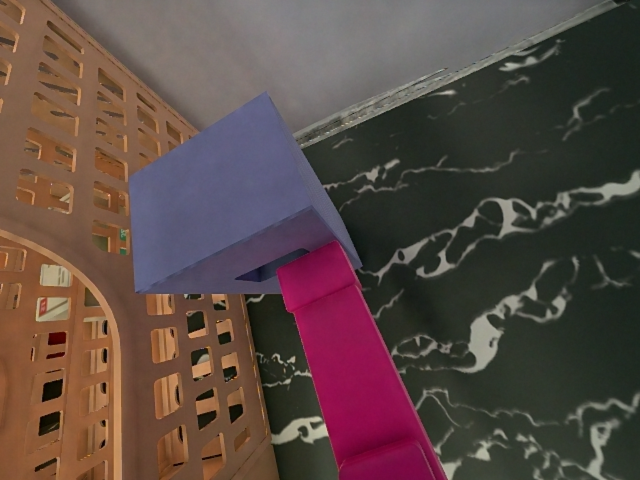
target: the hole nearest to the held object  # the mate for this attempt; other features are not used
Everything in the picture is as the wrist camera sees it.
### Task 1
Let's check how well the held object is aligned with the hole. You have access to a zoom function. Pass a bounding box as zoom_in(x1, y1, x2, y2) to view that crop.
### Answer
zoom_in(150, 130, 500, 480)
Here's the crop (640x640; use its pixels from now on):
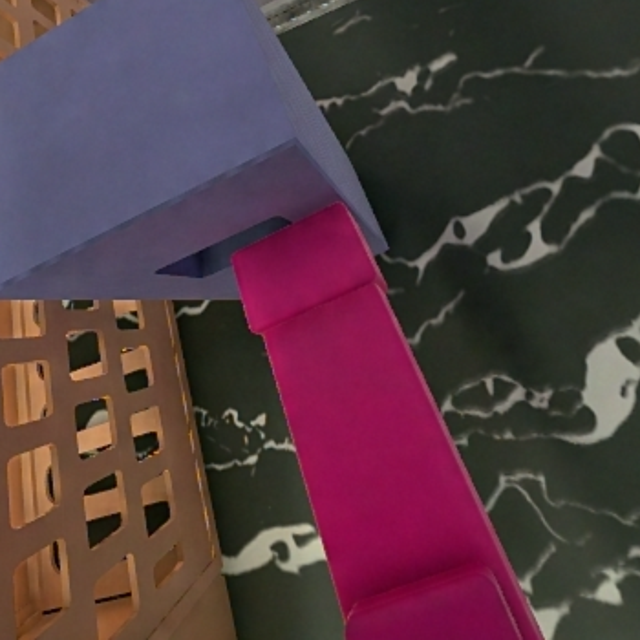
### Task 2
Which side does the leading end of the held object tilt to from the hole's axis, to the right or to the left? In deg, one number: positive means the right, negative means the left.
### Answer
0
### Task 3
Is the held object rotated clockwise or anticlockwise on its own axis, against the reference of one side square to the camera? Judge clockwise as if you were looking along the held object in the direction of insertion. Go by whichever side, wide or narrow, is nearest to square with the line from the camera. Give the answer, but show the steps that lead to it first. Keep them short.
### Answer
Across its leading end, its midline runs from [245, 262] to [350, 211]
Square to the camera, that would run from [239, 258] to [351, 216]
So it's rolled about 13° anticlockwise
Answer: anticlockwise
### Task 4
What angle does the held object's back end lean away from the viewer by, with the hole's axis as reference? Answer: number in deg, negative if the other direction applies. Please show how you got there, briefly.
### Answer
Leading end at [296, 237]
50 mm back along its center line: [409, 543]
If it were straight, that would be at [399, 524]
The difference has a component of 27.5 px toward the viewer
At about 3.36 px/mm, that's 27.5 / 3.36 = 8.2 mm
Its back end leans asin(8.2 / 50) = 9° that way, so its leading end points away from the viewer
Answer: -9
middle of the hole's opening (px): [235, 250]
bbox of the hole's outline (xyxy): [150, 214, 308, 278]
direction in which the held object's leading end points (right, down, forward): [-0.33, -0.81, 0.48]
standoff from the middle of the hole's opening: 2.1 mm
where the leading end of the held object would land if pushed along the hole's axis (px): [293, 228]
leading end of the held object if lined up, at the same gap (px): [238, 260]
